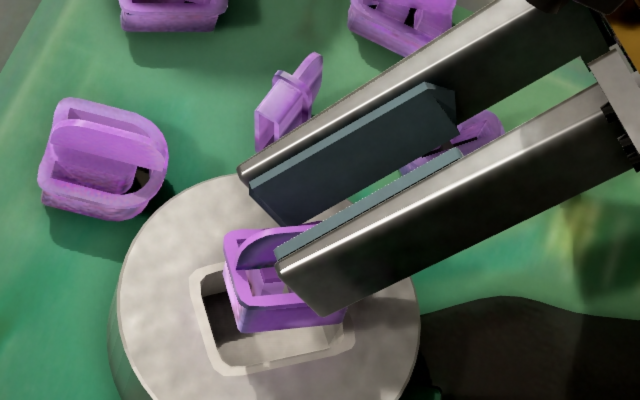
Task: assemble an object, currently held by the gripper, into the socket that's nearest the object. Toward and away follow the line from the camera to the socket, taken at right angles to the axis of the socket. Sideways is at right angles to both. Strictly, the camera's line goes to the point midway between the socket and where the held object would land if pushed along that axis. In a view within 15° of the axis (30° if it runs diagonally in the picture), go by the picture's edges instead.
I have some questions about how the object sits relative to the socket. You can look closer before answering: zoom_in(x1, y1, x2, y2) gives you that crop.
zoom_in(140, 120, 420, 400)
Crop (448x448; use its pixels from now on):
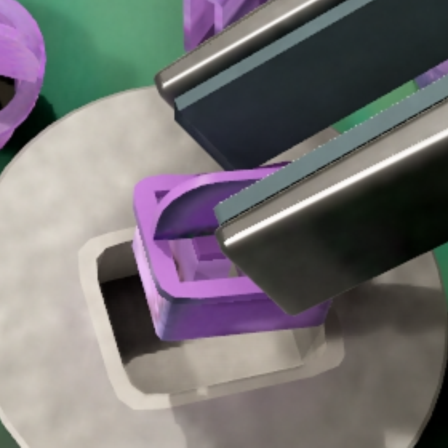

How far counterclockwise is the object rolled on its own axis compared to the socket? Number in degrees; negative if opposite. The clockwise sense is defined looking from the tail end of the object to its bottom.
-5

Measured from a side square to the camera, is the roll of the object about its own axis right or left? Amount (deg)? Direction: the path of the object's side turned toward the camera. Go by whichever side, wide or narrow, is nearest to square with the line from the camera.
27° right

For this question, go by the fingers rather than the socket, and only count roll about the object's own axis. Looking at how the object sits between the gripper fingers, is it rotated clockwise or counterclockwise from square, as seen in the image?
Clockwise

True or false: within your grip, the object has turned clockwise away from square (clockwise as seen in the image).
True

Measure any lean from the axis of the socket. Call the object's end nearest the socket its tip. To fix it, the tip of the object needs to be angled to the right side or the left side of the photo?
It needs to be angled to the left side.

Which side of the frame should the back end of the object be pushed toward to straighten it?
Right

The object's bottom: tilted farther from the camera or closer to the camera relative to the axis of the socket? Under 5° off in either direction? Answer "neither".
closer

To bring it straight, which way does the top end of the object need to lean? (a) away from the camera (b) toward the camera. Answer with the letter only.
b

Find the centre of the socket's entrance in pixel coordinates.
(211, 301)

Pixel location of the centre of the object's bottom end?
(227, 279)

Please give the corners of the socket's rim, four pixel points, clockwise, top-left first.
(87, 245), (285, 206), (334, 358), (133, 401)

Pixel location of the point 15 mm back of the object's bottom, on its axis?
(247, 211)

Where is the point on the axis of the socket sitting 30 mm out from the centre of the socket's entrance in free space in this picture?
(256, 212)

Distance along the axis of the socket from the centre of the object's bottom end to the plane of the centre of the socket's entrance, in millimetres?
8.0 mm

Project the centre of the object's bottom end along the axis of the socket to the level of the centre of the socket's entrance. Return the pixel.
(216, 302)
